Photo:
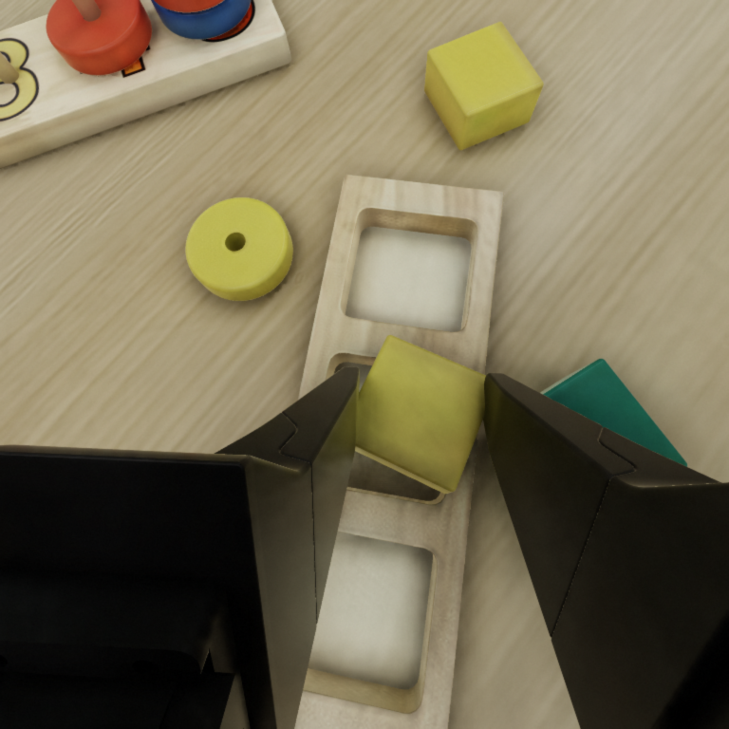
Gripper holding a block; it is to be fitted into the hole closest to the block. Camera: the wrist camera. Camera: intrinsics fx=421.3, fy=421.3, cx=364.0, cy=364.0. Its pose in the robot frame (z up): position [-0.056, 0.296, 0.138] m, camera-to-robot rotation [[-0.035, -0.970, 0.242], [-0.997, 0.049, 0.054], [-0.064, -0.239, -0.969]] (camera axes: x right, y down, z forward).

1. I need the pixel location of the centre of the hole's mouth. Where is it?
[384, 424]
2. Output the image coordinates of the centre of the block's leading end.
[414, 416]
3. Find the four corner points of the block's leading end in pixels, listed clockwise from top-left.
[386, 347], [487, 391], [447, 495], [338, 443]
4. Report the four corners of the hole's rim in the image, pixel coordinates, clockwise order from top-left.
[331, 350], [461, 370], [444, 507], [305, 482]
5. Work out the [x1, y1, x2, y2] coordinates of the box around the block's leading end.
[338, 347, 487, 495]
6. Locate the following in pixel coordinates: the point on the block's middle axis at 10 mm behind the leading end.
[419, 408]
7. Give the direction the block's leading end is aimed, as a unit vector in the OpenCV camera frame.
[0.00, 0.34, 0.94]
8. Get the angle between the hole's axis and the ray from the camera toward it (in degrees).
6 degrees
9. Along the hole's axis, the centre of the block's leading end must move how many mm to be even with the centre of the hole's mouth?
Unclear from nearly end-on: probably 0 to 8 mm. A side view would help.
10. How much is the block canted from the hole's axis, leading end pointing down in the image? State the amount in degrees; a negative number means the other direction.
6
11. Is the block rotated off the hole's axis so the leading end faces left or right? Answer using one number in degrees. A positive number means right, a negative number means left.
-3
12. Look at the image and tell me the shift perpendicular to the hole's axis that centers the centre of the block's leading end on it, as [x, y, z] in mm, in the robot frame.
[-1.4, 8.5, 0.0]
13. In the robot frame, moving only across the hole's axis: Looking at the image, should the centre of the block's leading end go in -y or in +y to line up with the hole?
+y
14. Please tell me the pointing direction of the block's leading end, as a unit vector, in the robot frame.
[-0.11, 0.06, -0.99]
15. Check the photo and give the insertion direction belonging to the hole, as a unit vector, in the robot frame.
[0.00, 0.00, -1.00]
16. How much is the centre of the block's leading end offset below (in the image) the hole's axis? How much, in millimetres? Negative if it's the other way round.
-1.7
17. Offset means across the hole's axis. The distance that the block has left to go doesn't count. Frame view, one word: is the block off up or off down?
up
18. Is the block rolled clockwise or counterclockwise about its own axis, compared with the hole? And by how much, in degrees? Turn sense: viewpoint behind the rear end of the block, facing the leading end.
Clockwise, 15 degrees
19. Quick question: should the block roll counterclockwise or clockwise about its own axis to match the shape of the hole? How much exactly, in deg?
Counterclockwise, 15 degrees
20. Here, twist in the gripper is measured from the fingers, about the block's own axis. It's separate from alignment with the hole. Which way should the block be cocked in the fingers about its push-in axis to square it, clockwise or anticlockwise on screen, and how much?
anticlockwise, 23°
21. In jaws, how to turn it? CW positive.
-23°
